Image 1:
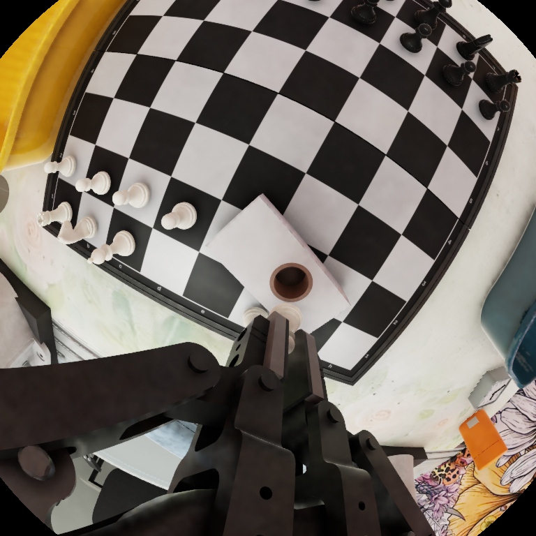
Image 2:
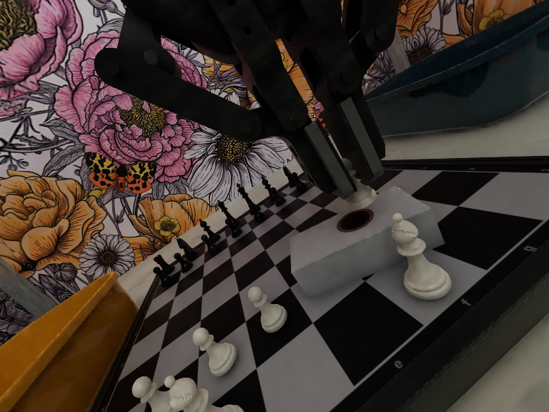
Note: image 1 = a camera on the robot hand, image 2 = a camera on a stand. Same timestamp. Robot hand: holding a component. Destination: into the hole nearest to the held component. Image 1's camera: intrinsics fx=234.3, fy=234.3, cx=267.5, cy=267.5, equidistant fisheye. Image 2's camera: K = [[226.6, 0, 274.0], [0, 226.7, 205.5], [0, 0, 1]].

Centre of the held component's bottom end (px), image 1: [285, 316]
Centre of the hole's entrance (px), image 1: [291, 283]
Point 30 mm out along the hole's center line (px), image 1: [293, 314]
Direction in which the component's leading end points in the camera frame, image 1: [0.08, -0.35, 0.93]
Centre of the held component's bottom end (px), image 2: [361, 201]
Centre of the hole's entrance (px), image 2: [354, 220]
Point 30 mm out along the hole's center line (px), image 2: [332, 177]
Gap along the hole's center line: 14 mm
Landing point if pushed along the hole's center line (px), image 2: [371, 222]
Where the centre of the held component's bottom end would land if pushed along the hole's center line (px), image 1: [285, 303]
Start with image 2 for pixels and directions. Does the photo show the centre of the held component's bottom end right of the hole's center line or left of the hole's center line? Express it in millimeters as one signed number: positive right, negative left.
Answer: 8
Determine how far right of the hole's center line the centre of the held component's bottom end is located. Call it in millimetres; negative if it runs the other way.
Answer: 8
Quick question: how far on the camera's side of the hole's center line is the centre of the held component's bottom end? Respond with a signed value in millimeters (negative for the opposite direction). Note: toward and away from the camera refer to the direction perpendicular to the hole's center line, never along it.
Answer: 9
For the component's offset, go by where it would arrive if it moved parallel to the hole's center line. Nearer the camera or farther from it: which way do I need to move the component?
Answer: Farther from it.
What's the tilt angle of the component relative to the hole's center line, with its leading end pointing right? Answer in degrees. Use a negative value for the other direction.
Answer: 1
